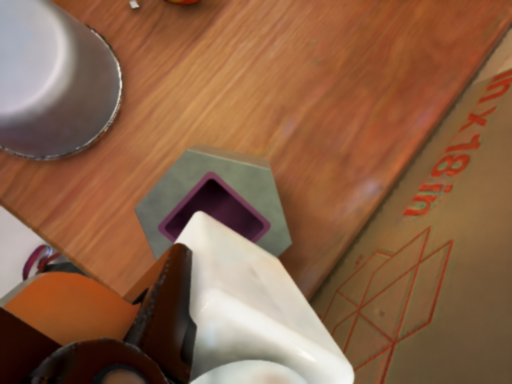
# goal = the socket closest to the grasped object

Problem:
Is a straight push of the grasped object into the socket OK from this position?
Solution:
Not yet. Tilt the grasped object's back end 8° left and 14° away from the camera, pivoting on its leading end. Turn it 8° clockwise, as seen from its back end. Move the grasped object 0.0055 m left and 0.0034 m away from the camera. Then slide it straight in.
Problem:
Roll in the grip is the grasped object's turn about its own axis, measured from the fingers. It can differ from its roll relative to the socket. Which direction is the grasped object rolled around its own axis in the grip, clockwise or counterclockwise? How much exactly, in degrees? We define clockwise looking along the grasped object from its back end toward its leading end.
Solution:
counterclockwise, 10°
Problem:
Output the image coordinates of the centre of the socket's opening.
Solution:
(214, 227)
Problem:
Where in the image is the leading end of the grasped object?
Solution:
(212, 278)
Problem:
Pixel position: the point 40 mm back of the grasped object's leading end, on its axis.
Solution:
(225, 349)
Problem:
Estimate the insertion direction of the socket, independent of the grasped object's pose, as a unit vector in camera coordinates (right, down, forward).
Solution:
[-0.01, -0.26, 0.97]
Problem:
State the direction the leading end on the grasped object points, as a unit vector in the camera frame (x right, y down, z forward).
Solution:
[-0.21, -0.06, 0.98]
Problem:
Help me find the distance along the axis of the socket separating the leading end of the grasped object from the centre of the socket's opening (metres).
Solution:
0.0502 m
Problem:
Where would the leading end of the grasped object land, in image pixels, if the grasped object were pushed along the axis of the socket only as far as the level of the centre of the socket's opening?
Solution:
(226, 224)
